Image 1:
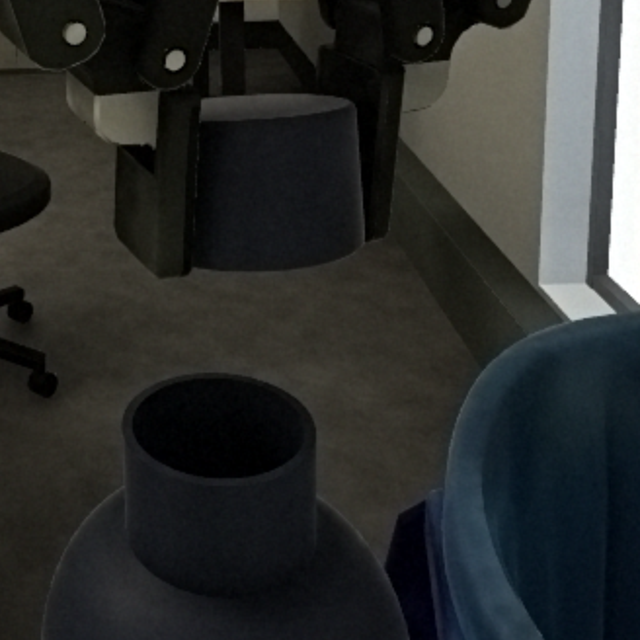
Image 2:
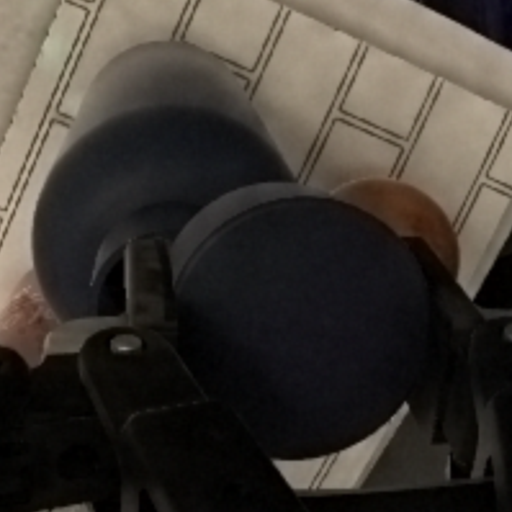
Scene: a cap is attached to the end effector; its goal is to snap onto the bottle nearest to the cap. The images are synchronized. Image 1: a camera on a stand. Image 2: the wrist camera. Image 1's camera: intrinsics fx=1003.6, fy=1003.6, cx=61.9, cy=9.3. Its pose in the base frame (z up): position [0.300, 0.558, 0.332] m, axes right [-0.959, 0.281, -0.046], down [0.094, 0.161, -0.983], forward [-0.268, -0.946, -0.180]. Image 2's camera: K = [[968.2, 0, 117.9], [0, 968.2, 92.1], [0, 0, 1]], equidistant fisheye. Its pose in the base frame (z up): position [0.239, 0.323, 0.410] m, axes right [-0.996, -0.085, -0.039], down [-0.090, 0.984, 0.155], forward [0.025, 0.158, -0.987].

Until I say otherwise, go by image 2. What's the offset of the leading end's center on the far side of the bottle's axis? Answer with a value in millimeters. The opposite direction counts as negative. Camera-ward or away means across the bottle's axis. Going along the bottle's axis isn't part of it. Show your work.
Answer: Image 2: leading end at [274, 297], bottle at [173, 311]
Image 1: leading end at [257, 244], bottle at [217, 423]
Let g be the gap along the axis, d the offset away from image 2's camera, and s the offset to the right in image 2
s ≈ 19.8 mm
In image 2 it looks -1.5 mm out along the axis: 0.37 g + 0.92 d - 0.12 s = -1.5
In image 1 it looks 34.1 mm out along the axis: 0.84 g - 0.42 d + 0.35 s = 34.1
Solving: g = 27.3 mm, d = -10.0 mm
Answer: -10.0

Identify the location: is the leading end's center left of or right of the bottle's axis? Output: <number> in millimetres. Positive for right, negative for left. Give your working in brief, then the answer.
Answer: Leading end at [274, 297], bottle at [173, 311]
Gap along the axis ≈ 27.4 mm
Pushed straight on, it lands at [259, 250]
Its miss has a component of 94.7 px right
Scale that way ≈ 4.79 px/mm
Offset = 94.7 / 4.79 = 19.8 mm
Answer: 19.8

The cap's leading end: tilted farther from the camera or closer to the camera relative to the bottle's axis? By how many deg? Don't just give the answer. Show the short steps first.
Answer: Leading end at [274, 297]
20 mm back along its center line: [293, 322]
If it were straight, that would be at [288, 341]
The difference has a component of 17.3 px closer to the camera
At about 5.62 px/mm, that's 17.3 / 5.62 = 3.1 mm
Its rear end leans asin(3.1 / 20) = 9° that way, so its leading end points farther from the camera
Answer: farther, 9°

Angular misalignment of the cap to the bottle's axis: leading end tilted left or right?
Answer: left
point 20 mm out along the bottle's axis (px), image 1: [215, 326]
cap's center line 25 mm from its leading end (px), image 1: [248, 121]
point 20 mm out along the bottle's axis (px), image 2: [175, 349]
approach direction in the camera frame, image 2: [0.04, -0.16, 0.99]
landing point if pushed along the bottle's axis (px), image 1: [258, 367]

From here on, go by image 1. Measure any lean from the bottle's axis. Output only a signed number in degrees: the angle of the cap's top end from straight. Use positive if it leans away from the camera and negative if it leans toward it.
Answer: 9

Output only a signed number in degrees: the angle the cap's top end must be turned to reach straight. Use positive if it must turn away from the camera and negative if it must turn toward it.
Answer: -9
